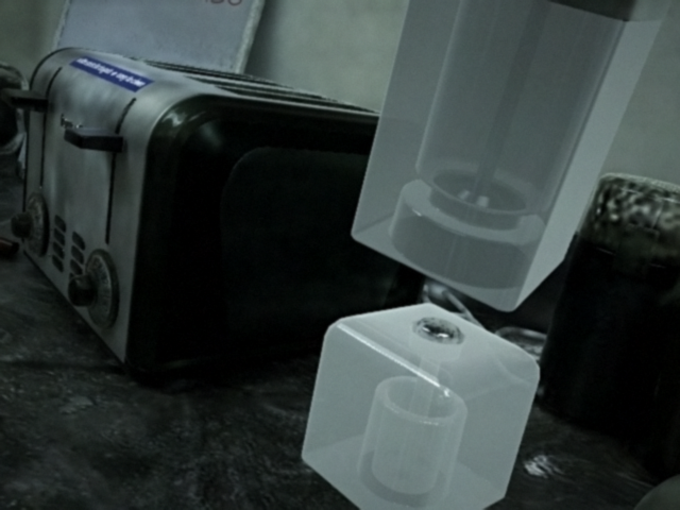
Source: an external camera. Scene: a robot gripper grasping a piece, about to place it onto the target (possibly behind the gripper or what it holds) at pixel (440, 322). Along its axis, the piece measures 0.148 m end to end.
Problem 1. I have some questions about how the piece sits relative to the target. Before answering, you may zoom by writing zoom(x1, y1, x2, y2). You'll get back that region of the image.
zoom(280, 80, 610, 410)
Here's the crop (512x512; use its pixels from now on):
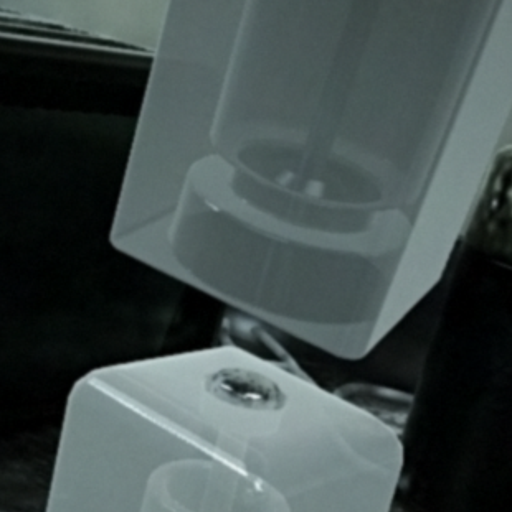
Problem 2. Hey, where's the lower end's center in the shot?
(279, 263)
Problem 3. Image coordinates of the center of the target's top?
(248, 376)
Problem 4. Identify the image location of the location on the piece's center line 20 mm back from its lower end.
(313, 160)
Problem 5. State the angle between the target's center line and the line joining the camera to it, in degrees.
69.9°
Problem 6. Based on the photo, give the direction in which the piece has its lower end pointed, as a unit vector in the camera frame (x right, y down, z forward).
[-0.21, 0.87, 0.45]
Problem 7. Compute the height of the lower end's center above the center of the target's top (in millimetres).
22.4 mm
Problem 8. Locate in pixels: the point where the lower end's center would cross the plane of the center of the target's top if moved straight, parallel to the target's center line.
(251, 377)
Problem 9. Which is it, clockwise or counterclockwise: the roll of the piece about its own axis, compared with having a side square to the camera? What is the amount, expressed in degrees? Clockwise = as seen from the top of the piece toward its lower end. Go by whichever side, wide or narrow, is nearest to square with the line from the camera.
Clockwise, 16.9°
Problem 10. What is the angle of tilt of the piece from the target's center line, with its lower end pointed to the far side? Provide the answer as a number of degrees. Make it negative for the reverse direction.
+9.7
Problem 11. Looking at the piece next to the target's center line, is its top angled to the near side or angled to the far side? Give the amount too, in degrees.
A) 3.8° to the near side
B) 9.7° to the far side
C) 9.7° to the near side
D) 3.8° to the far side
C
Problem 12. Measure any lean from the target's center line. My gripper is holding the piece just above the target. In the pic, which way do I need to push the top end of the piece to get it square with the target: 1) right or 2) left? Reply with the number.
2
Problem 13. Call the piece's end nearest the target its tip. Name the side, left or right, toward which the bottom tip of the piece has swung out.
left
